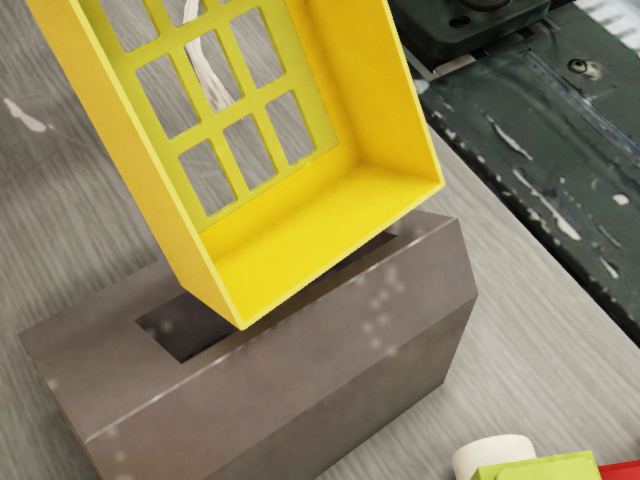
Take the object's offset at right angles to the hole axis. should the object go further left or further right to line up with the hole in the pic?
further left
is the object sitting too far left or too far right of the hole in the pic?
too far right
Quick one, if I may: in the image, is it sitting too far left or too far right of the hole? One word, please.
right
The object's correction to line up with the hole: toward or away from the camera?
Away
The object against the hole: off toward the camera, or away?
toward the camera
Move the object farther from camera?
Yes
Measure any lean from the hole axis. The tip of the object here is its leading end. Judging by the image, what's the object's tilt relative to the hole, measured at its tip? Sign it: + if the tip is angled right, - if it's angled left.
4°
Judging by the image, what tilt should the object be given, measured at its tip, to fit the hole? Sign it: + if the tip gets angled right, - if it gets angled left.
-4°
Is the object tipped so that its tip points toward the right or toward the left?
Its tip points toward the right.
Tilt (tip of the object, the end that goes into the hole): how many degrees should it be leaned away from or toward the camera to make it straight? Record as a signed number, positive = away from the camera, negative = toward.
-6°
